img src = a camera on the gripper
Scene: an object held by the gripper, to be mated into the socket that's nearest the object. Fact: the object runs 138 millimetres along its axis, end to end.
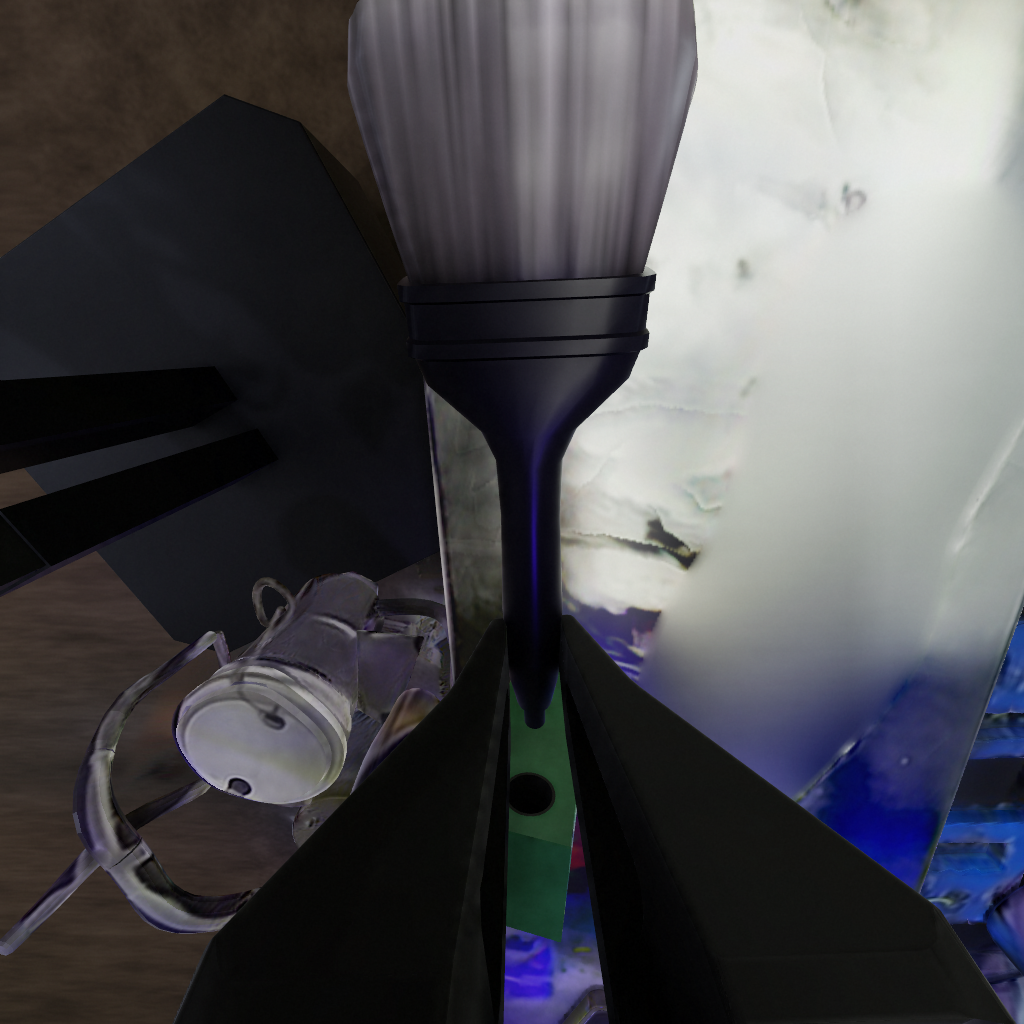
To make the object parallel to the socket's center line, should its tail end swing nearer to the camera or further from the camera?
further

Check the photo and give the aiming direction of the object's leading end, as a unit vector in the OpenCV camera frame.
[0.04, 0.82, 0.58]

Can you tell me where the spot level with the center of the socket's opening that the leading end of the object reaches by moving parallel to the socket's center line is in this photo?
[530, 794]

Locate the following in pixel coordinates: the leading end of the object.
[534, 719]

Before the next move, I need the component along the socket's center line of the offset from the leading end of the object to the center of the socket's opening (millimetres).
27.0

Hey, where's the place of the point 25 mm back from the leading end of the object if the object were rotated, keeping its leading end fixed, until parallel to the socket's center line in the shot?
[539, 639]

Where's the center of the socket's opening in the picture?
[529, 793]

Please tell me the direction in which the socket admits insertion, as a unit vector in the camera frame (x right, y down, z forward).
[-0.03, 0.94, 0.33]

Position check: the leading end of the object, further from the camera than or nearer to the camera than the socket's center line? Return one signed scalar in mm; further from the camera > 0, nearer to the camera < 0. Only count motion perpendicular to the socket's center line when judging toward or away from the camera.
-0.2

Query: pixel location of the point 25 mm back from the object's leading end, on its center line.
[533, 659]

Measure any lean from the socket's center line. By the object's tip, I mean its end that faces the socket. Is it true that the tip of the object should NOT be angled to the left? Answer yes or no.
no

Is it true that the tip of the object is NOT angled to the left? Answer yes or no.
yes
